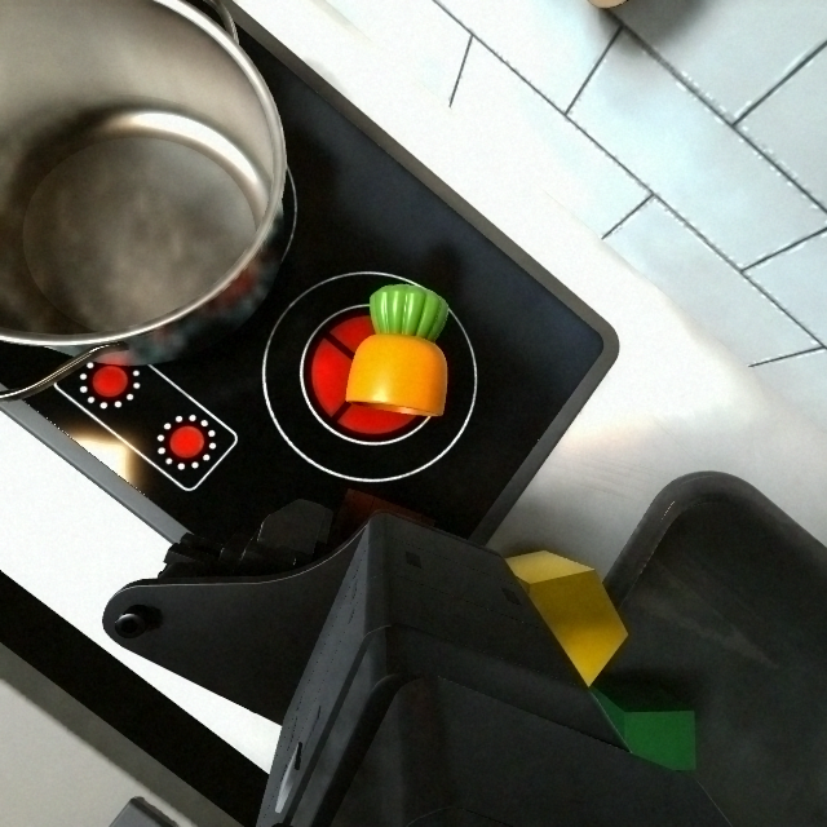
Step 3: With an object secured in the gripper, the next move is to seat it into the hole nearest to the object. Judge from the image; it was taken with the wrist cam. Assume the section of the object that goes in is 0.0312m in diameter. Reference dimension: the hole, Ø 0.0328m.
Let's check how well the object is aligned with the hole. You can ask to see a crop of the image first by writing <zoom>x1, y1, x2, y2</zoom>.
<zoom>310, 390, 520, 600</zoom>
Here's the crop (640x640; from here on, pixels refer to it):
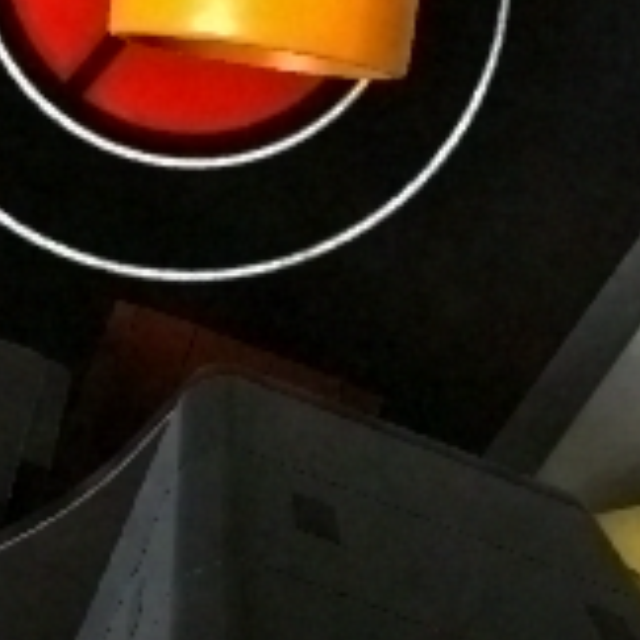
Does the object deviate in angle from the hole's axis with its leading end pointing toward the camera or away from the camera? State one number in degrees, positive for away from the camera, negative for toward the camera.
10
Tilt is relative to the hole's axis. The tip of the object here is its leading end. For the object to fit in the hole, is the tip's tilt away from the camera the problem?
Yes
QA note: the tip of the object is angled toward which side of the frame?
Right
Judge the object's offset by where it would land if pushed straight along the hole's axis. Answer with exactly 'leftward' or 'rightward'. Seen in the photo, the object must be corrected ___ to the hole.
leftward
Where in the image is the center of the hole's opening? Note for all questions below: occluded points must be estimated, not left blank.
(257, 56)
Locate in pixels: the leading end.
(252, 348)
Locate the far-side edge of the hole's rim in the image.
(258, 64)
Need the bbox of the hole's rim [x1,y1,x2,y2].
[126, 34, 390, 77]
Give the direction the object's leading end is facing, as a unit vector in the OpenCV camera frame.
[0.35, -0.91, 0.24]
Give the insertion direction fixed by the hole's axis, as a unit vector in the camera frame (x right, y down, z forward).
[0.14, -0.99, 0.06]
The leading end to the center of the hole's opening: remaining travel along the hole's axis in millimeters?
33.4 mm
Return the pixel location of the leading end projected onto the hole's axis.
(217, 324)
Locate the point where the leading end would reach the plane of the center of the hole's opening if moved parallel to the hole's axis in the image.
(295, 54)
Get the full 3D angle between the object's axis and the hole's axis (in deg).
16 deg
